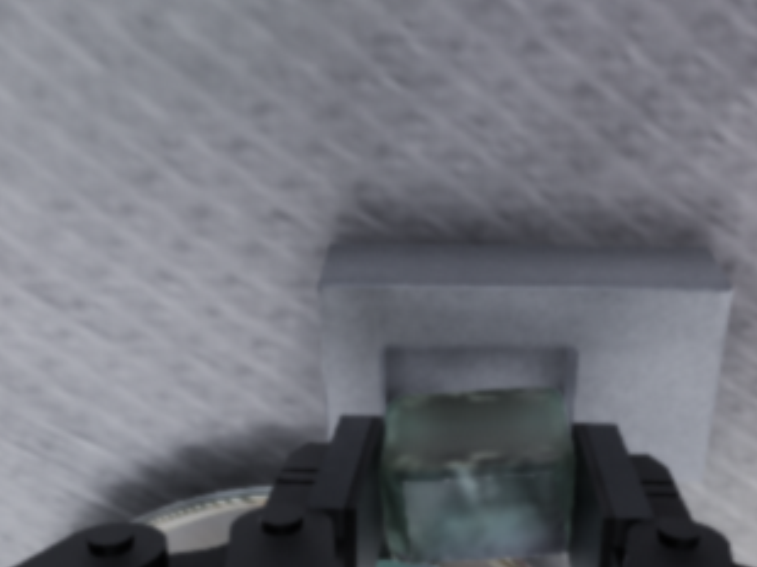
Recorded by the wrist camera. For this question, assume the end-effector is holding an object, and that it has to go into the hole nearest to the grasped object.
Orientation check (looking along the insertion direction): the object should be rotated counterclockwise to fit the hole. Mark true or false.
False
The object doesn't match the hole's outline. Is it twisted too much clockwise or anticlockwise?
anticlockwise
